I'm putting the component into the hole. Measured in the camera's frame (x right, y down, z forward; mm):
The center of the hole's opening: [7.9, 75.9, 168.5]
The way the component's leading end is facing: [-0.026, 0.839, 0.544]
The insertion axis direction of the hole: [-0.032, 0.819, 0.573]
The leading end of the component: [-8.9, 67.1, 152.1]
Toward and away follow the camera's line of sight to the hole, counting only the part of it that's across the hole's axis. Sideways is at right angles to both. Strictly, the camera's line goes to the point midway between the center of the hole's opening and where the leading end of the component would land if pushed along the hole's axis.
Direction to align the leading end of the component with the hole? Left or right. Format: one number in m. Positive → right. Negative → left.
0.0169

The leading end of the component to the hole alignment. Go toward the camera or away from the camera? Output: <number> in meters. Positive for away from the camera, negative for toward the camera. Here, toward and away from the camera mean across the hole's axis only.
0.0092

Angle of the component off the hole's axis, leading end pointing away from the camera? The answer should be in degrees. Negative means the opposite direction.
-2.0
